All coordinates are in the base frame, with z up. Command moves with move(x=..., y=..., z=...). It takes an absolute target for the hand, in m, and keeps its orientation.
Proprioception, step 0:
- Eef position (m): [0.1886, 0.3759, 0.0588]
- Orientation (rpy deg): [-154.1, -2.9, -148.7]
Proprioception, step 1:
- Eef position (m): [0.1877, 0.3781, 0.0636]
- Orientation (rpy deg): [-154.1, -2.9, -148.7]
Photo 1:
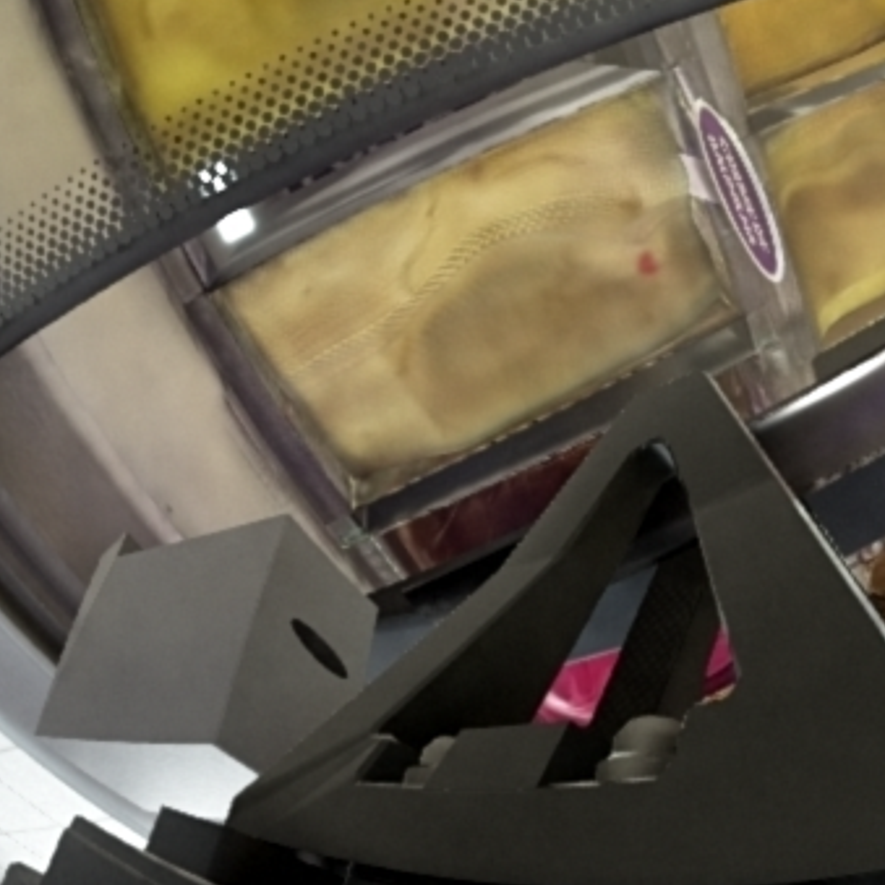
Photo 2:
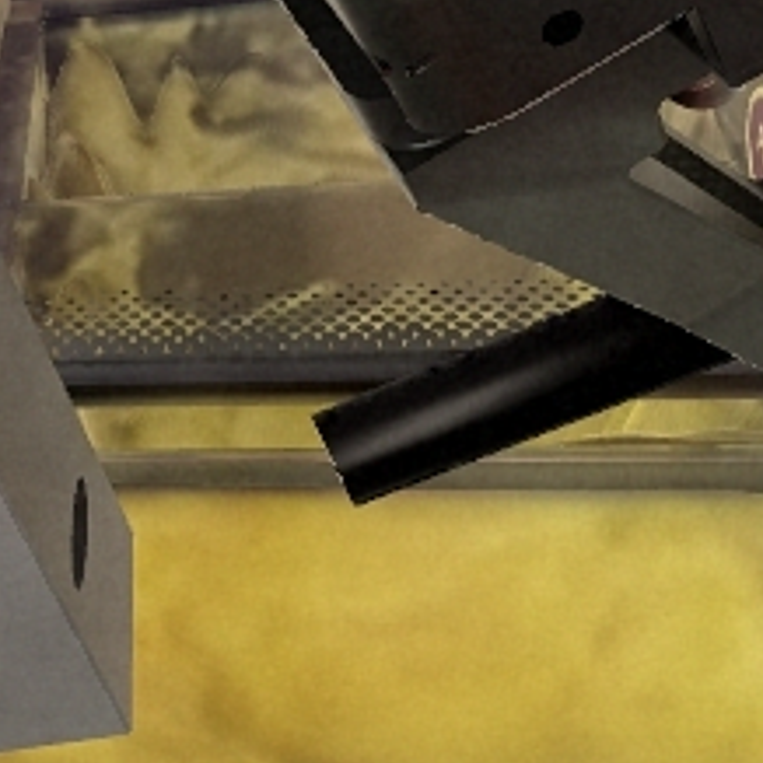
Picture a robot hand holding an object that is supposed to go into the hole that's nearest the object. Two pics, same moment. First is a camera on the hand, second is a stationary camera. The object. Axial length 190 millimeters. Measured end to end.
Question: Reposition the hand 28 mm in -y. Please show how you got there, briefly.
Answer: Now at [0.1877, 0.3781, 0.0636]
Move by [0.0000, -0.0280, 0.0000]
x: 0.1877 + 0.0000 = 0.1877
y: 0.3781 - 0.0280 = 0.3501
z: 0.0636 + 0.0000 = 0.0636
=> move(x=0.1877, y=0.3501, z=0.0636)
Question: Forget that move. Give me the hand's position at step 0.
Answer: [0.1886, 0.3759, 0.0588]
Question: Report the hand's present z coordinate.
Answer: 0.0636 m
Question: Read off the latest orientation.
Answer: [-154.1, -2.9, -148.7]
